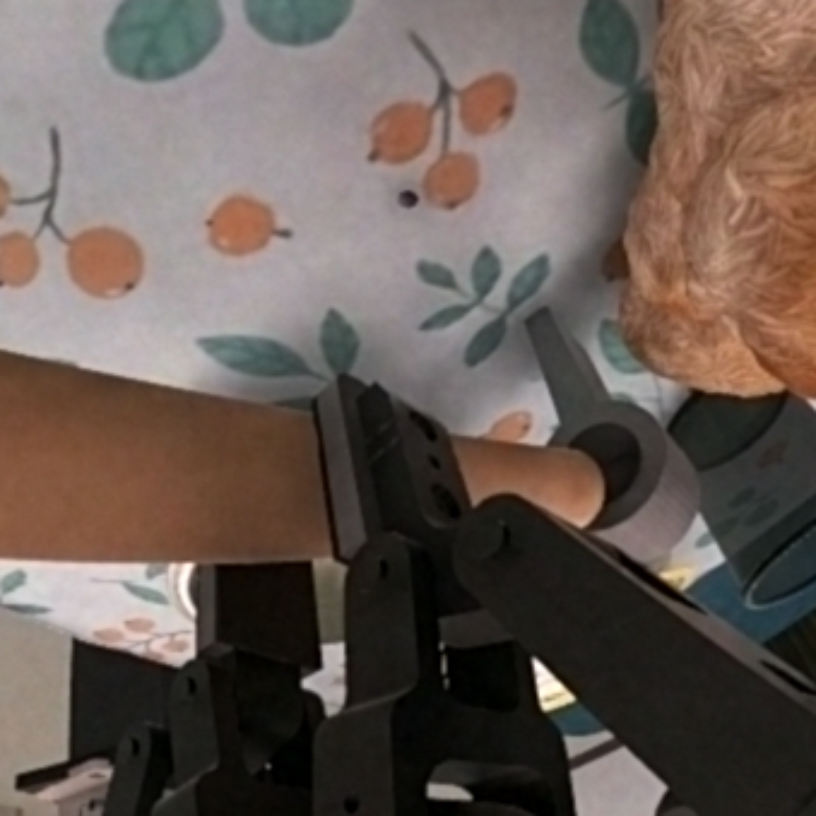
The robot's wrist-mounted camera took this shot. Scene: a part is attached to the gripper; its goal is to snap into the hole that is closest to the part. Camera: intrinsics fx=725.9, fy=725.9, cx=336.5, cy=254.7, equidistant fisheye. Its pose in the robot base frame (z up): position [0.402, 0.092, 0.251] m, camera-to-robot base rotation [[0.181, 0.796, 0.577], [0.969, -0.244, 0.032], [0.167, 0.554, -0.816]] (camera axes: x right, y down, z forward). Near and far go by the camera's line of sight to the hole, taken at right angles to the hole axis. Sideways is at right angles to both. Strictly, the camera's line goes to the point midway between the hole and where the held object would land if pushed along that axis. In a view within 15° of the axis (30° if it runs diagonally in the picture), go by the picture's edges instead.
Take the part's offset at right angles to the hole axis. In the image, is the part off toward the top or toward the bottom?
Bottom
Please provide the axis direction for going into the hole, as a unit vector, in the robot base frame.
[0.86, 0.50, 0.00]
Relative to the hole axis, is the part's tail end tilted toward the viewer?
yes
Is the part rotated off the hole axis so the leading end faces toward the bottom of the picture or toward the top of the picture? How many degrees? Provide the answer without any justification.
up, 13°
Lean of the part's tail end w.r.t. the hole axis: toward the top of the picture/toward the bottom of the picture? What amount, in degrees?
down, 13°
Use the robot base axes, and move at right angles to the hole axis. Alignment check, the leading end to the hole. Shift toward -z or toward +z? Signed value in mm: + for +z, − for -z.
-7.9
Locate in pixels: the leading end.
(565, 490)
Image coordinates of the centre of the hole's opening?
(598, 464)
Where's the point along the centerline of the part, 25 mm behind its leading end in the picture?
(534, 491)
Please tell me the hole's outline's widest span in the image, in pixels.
92 px
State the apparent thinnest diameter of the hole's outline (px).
75 px
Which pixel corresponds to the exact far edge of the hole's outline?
(570, 441)
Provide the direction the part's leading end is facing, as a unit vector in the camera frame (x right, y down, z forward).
[0.64, 0.27, 0.72]
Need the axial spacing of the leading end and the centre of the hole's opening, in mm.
10.6 mm
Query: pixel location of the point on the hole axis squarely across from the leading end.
(586, 452)
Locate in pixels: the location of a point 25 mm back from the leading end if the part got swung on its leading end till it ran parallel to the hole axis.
(530, 462)
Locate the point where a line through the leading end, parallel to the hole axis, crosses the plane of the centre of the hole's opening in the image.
(579, 500)
